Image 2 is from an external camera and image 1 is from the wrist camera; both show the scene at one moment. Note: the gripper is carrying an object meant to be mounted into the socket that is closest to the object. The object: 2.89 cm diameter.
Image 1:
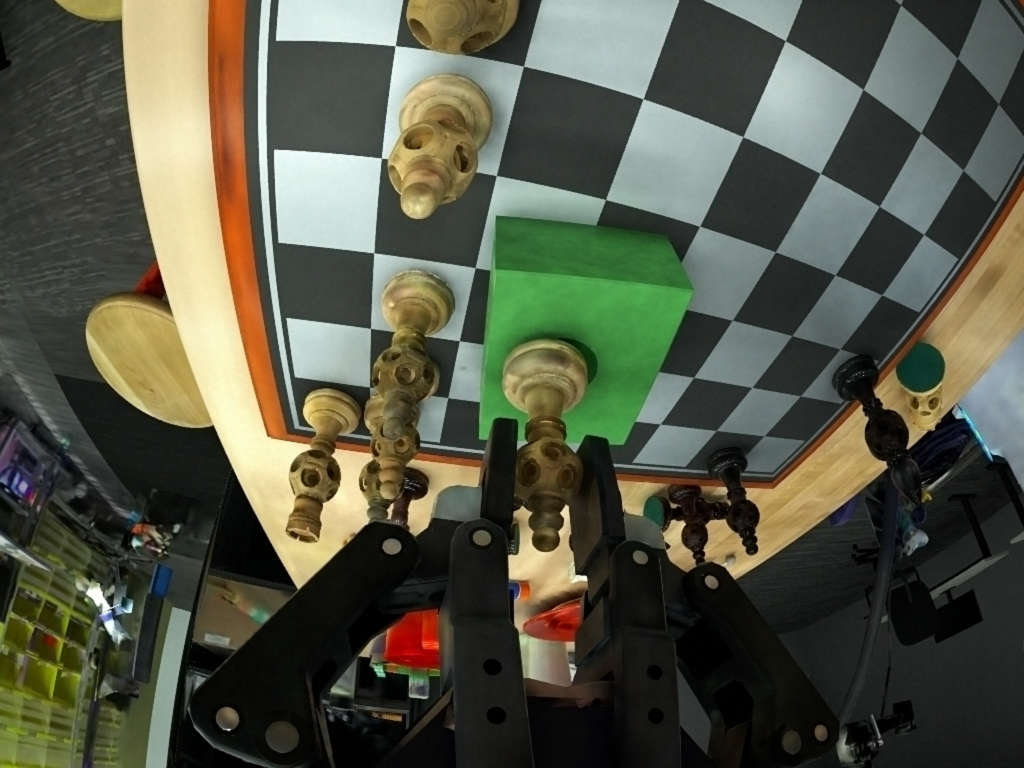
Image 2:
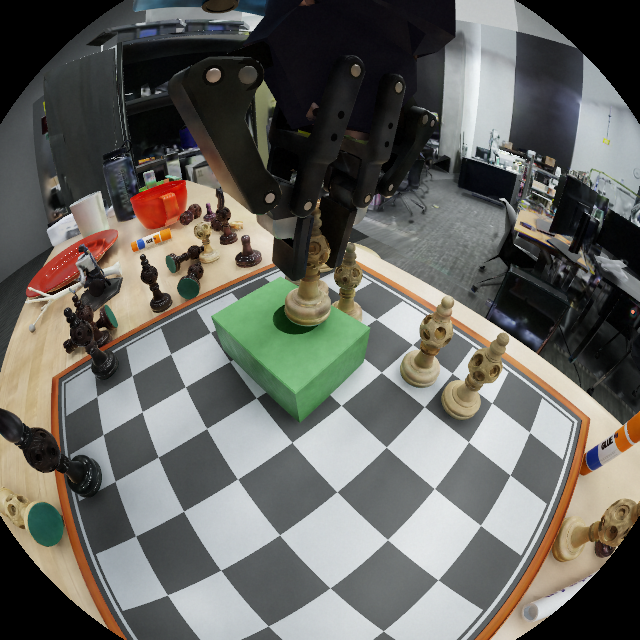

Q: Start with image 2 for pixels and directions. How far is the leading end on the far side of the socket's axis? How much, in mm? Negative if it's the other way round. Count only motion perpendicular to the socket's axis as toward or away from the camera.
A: -0.9
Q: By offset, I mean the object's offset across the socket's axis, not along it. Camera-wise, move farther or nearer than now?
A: Farther
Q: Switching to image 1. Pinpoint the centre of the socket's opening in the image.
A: (554, 370)
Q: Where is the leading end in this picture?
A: (545, 368)
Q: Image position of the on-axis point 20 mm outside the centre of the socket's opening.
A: (559, 413)
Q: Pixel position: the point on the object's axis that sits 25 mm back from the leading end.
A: (546, 424)
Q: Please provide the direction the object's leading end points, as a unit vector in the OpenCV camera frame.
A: [0.03, -0.71, 0.70]
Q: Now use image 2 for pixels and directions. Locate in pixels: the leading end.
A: (307, 311)
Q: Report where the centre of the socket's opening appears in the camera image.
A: (296, 316)
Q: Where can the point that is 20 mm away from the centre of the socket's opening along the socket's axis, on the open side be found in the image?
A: (294, 292)
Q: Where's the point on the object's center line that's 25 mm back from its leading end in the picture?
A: (308, 278)
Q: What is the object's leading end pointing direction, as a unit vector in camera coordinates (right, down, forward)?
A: [-0.06, 0.75, 0.66]
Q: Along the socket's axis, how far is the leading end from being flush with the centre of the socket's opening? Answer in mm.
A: 4.6 mm
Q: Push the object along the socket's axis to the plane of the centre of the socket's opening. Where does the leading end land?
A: (307, 317)
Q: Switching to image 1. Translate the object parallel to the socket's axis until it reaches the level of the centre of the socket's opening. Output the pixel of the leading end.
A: (544, 358)
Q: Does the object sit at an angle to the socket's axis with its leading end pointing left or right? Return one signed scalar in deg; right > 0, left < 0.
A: 3
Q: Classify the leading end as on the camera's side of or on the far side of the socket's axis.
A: camera's side
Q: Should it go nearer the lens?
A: No
